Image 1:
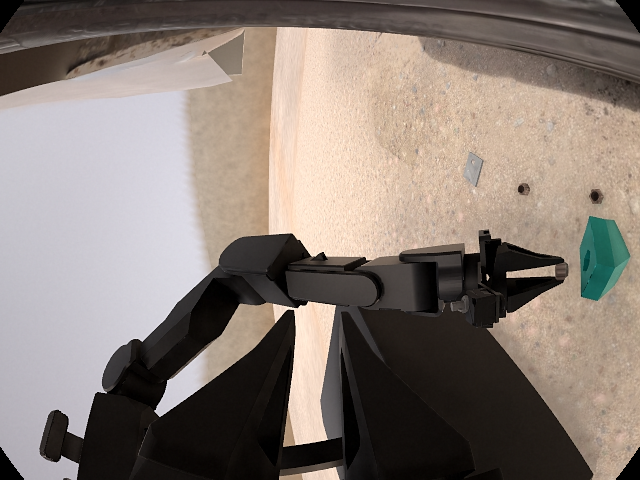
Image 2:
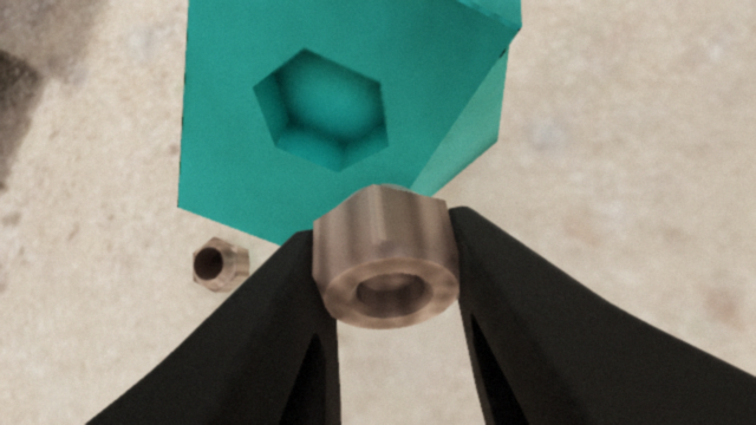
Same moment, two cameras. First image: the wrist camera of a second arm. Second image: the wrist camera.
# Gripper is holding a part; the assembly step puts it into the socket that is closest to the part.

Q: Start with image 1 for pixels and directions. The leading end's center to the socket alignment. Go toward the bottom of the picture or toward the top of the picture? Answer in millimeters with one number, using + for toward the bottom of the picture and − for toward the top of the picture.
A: -13.4

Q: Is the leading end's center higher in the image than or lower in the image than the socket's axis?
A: Lower

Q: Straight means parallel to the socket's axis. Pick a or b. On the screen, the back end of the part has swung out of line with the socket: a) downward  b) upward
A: a

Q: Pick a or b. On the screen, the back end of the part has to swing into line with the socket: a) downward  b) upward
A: b

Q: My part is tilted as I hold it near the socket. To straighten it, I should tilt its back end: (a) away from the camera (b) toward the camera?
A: b

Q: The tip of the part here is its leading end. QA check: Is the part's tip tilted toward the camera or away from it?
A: The tip is tilted 5° toward the camera.

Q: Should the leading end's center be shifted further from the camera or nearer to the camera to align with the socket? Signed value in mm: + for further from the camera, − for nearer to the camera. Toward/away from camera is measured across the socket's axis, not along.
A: -6.7
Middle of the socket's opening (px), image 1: (586, 261)
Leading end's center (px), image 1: (567, 269)
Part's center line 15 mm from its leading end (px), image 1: (556, 270)
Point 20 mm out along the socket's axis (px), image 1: (571, 257)
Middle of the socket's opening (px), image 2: (322, 117)
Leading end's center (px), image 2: (381, 212)
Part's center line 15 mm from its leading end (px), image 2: (390, 294)
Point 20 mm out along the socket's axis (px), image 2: (290, 192)
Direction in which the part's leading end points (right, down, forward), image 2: [-0.08, -0.74, 0.66]
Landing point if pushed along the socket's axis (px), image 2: (400, 133)
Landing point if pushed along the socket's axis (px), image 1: (582, 273)

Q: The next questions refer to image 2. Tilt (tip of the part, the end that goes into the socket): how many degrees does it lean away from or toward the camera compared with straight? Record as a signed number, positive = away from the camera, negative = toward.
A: 5°

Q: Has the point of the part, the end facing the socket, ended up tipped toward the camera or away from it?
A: Away from it
